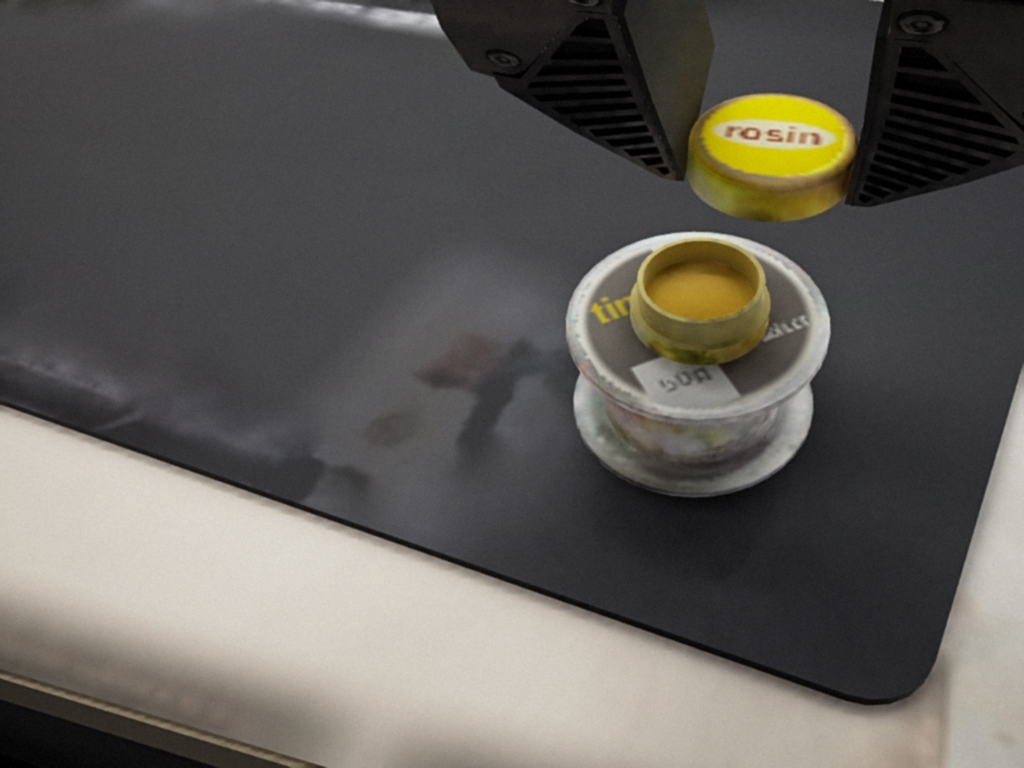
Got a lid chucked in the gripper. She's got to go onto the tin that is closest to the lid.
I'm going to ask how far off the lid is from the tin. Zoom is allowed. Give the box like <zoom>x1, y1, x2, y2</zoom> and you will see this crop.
<zoom>500, 10, 940, 450</zoom>
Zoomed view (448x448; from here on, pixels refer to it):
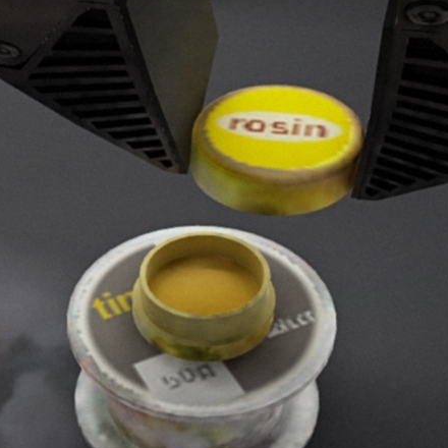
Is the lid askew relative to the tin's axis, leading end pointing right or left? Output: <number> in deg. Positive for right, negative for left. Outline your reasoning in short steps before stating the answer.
Leading end at [272, 164]
10 mm back along its center line: [279, 117]
If it were straight, that would be at [278, 117]
The difference has a component of 0.7 px right
At about 5.85 px/mm, that's 0.7 / 5.85 = 0.1 mm
Its upper end leans asin(0.1 / 10) = 1° that way, so its leading end points left
Final answer: -1
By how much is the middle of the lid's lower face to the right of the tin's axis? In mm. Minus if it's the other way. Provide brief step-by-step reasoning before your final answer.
Leading end at [272, 164], tin at [204, 273]
Gap along the axis ≈ 27.4 mm
Pushed straight on, it lands at [260, 273]
Its miss has a component of 55.8 px right
Scale that way ≈ 4.94 px/mm
Offset = 55.8 / 4.94 = 11.3 mm
Final answer: 11.3
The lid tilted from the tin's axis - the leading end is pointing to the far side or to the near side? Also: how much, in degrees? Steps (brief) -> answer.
If it were straight, the lid would be seen about 53° from end-on
It's seen about 54° from end-on
Its upper end leans 54 - 53 = 1° to the far side, so its leading end points to the near side
Final answer: Near side, 1°
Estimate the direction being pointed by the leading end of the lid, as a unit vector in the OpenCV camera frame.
[0.10, 0.66, 0.74]
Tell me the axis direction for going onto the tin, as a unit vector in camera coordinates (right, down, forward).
[0.11, 0.65, 0.75]
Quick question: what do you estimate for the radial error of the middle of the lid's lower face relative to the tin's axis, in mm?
11.3 mm
